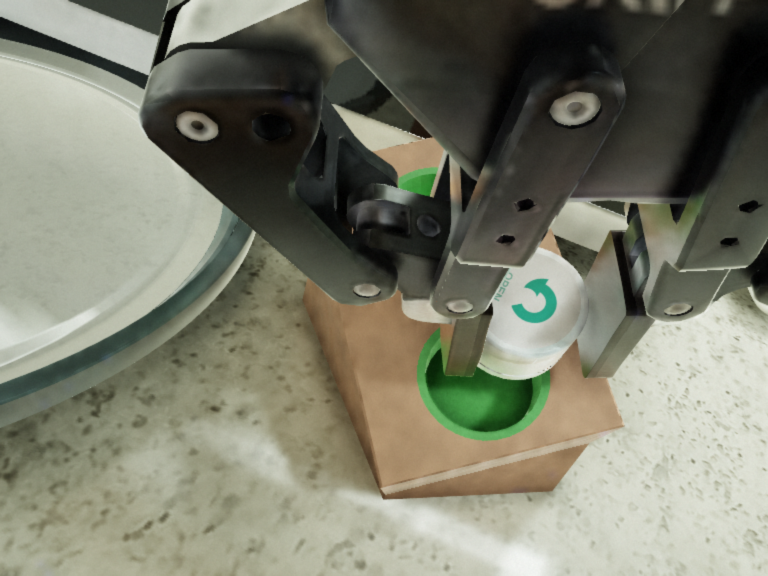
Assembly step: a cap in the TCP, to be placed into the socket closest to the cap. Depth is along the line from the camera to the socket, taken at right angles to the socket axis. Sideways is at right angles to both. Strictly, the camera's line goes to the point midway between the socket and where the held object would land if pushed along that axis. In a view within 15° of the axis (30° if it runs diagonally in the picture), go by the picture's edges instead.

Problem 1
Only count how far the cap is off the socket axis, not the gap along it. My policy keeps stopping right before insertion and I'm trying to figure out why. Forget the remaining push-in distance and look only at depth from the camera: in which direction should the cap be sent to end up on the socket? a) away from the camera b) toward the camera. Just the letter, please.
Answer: b
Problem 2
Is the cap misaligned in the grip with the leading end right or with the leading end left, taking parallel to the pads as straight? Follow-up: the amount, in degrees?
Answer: 0.0 deg
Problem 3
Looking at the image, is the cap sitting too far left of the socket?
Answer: No
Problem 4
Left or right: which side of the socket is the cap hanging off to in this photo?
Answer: right
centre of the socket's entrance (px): (483,374)
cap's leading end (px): (511,326)
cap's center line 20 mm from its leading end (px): (525,302)
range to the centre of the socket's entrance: 18.3 cm
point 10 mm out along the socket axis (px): (487,366)
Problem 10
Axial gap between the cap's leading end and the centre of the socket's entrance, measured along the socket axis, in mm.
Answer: Hard to tell when looking along the axis: about 0 to 12 mm. A look from the side would help.
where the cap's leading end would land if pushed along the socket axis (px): (508,332)
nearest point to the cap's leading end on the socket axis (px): (485,369)
